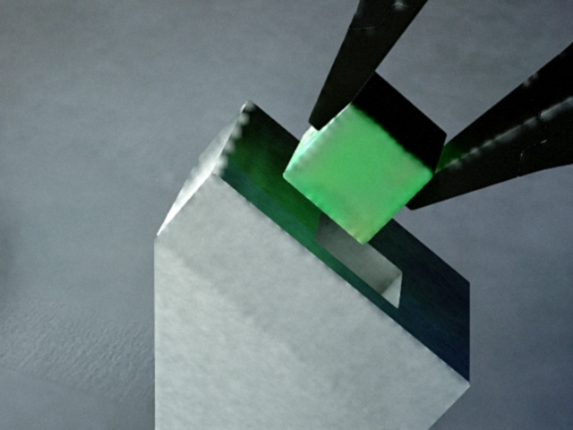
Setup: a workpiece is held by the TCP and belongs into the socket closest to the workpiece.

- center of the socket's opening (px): (359, 256)
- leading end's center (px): (332, 189)
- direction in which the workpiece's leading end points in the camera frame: [-0.62, 0.64, 0.45]
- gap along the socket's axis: 0.92 cm
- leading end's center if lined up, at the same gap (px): (382, 231)
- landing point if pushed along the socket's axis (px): (309, 215)
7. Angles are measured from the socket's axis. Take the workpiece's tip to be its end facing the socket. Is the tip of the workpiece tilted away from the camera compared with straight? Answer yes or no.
yes
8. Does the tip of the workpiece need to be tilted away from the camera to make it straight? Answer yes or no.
no
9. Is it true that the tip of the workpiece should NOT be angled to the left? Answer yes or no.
yes
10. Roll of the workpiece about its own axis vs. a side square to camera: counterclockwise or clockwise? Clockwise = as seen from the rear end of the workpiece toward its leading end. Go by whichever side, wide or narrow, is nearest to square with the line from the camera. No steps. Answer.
counterclockwise
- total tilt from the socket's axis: 9°
